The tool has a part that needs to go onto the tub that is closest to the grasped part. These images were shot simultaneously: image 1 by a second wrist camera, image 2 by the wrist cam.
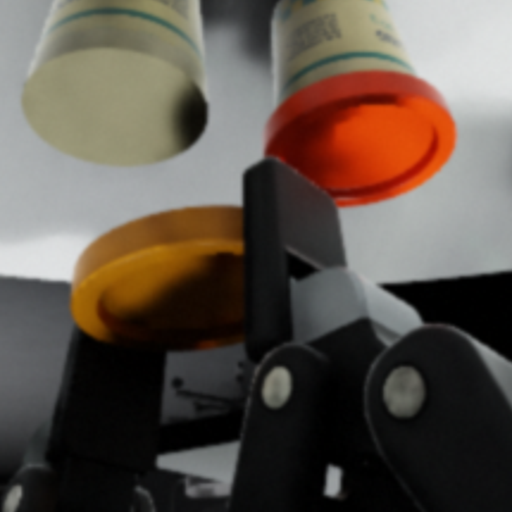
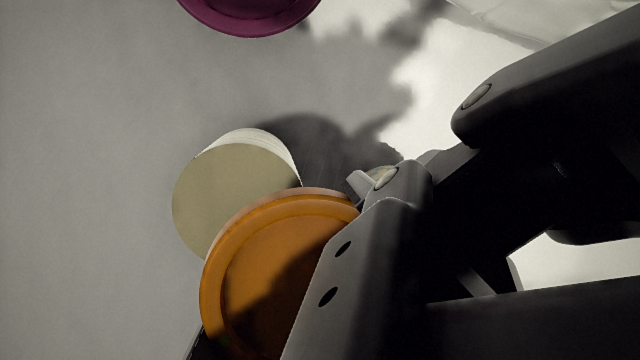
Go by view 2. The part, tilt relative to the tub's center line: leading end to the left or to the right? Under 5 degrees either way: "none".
none

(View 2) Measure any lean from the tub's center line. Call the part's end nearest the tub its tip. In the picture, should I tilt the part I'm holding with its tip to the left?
No

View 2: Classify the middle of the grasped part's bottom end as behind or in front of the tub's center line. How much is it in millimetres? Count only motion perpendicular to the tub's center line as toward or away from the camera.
behind, 6.3 mm

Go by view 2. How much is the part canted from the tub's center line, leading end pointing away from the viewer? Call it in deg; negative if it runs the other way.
2

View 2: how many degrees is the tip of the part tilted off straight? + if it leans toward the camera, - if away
-2°

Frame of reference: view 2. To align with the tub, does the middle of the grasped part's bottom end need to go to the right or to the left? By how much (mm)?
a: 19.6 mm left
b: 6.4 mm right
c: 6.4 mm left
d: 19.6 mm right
a

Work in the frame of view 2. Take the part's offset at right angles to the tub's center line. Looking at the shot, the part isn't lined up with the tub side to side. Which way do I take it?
Left
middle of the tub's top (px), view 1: (117, 114)
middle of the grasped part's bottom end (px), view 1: (200, 272)
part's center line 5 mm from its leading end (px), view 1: (202, 295)
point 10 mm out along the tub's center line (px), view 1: (113, 148)
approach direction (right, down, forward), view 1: [-0.08, -0.77, 0.63]
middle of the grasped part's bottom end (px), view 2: (304, 284)
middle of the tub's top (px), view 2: (239, 208)
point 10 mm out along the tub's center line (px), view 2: (237, 219)
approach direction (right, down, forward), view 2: [-0.08, -0.26, 0.96]
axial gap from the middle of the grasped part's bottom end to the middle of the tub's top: 37.8 mm
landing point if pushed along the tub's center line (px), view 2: (299, 230)
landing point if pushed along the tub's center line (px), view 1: (200, 131)
